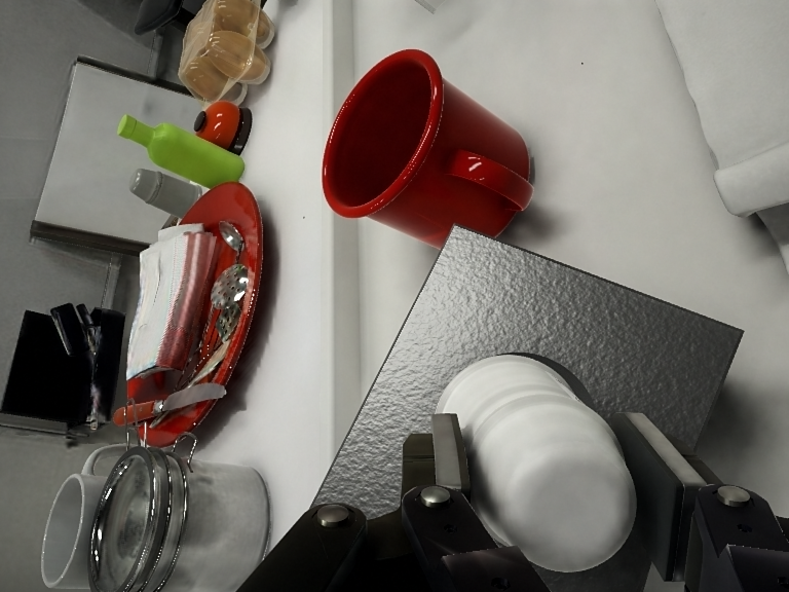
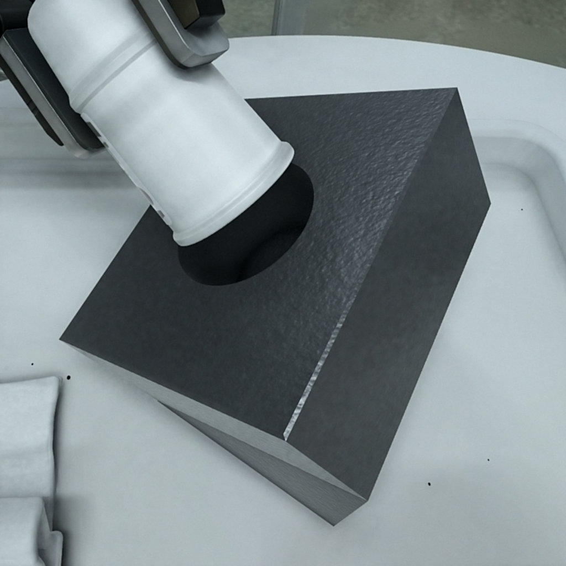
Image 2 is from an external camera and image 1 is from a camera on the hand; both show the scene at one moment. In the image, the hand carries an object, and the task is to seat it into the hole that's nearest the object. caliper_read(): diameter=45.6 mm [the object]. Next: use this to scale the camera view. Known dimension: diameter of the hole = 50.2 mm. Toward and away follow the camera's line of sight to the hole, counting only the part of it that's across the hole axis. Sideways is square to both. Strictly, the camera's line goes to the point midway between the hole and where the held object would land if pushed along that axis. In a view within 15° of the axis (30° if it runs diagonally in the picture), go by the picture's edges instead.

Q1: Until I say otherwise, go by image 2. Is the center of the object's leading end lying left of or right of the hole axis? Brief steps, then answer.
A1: Leading end at (235, 196), hole at (242, 219)
Gap along the axis ≈ 9.0 mm
Pushed straight in, it lands at (250, 214)
Its miss has a component of 8.6 px right
Scale that way ≈ 3.12 px/mm
Offset = 8.6 / 3.12 = 2.8 mm
=> Right

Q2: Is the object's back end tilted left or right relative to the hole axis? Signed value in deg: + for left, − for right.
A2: 1

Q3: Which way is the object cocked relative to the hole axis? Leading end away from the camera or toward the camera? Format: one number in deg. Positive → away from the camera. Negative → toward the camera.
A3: -24
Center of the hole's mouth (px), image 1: (517, 428)
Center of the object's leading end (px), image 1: (507, 428)
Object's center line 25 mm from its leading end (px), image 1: (523, 449)
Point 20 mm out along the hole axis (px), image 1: (513, 420)
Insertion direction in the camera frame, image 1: [0.24, 0.31, 0.92]
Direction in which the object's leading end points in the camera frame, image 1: [0.01, -0.02, 1.00]
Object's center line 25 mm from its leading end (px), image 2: (181, 130)
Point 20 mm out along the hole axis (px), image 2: (208, 177)
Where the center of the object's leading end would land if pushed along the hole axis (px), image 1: (509, 432)

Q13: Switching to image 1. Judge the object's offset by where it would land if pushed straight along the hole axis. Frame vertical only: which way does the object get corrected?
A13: Toward the top
